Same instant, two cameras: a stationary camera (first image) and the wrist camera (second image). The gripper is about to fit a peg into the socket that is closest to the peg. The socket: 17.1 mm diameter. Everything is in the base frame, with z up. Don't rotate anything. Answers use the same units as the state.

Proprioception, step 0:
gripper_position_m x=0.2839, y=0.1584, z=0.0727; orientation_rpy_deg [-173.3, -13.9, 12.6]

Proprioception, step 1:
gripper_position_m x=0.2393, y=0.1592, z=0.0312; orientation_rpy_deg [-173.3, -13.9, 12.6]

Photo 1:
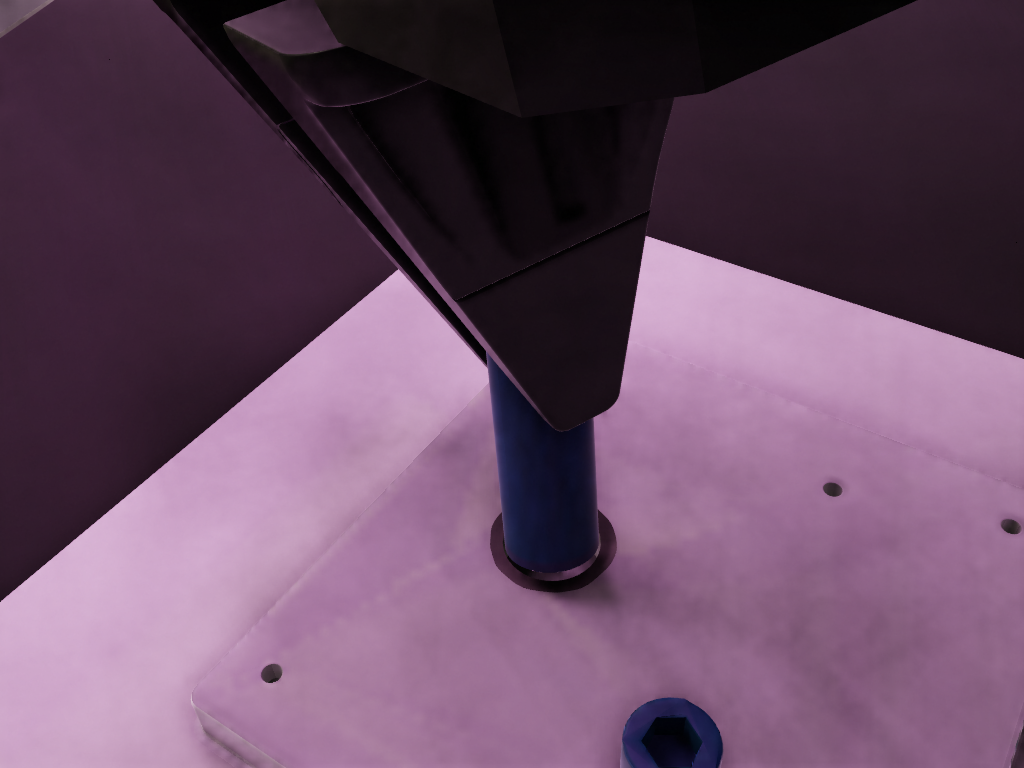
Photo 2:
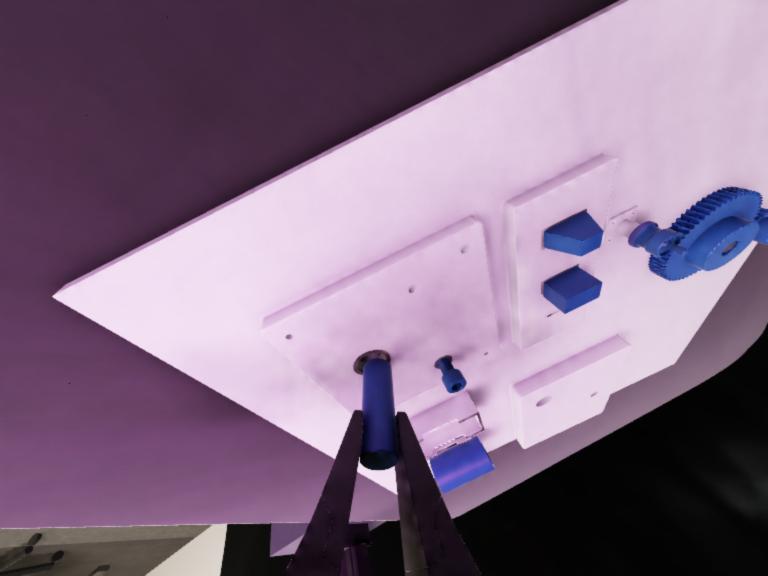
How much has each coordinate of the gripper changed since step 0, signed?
x=-0.0446, y=0.0008, z=-0.0415
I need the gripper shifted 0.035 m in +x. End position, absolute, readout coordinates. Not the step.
x=0.2743, y=0.1592, z=0.0312
